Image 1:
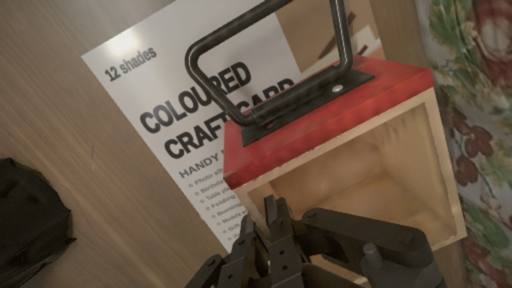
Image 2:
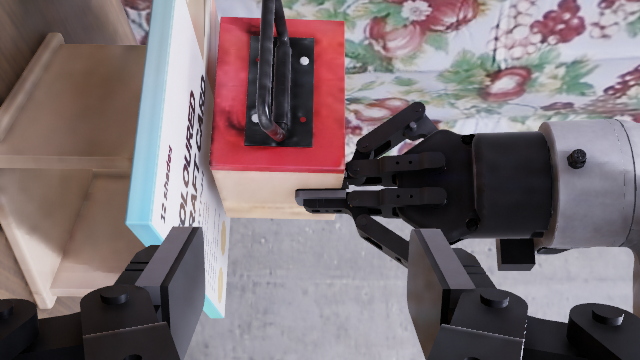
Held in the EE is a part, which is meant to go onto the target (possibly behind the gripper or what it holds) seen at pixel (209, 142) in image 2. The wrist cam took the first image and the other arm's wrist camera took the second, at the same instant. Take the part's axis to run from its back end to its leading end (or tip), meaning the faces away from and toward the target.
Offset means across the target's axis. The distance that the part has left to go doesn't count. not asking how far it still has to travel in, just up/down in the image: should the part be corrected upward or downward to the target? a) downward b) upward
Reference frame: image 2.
a
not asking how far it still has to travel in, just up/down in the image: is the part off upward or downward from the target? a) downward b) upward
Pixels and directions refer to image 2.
b
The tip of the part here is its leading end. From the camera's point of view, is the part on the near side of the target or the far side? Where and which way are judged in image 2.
The far side.
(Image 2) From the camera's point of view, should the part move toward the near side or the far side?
Toward the near side.
